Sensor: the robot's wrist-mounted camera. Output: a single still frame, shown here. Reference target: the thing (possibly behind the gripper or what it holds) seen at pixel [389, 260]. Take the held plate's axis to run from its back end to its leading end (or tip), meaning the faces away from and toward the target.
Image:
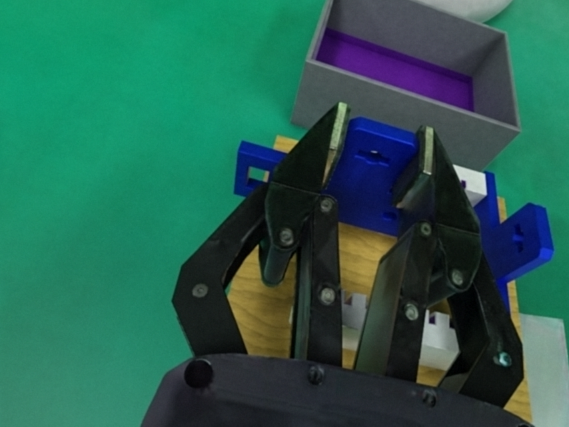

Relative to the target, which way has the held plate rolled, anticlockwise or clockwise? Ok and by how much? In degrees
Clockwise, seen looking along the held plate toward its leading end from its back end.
0 deg
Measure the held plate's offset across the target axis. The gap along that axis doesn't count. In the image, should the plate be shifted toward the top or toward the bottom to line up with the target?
Toward the bottom
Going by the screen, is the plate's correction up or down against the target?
The correction is down on the screen.
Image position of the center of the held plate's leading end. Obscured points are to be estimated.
[337, 216]
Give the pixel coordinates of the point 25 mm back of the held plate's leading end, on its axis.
[352, 189]
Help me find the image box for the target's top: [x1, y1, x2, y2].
[207, 134, 534, 423]
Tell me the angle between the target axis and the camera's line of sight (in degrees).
31
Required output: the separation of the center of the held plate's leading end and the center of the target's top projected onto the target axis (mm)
21.7
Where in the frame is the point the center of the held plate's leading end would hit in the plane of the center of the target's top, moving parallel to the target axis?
[327, 235]
